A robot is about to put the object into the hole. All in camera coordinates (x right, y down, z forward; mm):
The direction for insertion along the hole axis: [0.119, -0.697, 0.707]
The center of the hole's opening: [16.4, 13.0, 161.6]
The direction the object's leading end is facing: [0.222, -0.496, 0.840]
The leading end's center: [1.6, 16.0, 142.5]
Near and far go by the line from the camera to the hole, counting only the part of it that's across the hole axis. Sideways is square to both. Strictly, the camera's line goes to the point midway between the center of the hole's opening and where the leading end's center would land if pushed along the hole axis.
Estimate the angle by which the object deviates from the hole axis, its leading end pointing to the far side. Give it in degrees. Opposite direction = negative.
14

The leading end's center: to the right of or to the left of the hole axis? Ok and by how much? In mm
13 mm left

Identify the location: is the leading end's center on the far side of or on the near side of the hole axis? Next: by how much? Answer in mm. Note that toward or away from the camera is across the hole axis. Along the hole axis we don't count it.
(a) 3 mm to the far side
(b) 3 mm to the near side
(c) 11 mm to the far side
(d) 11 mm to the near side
d

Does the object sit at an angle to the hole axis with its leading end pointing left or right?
Right
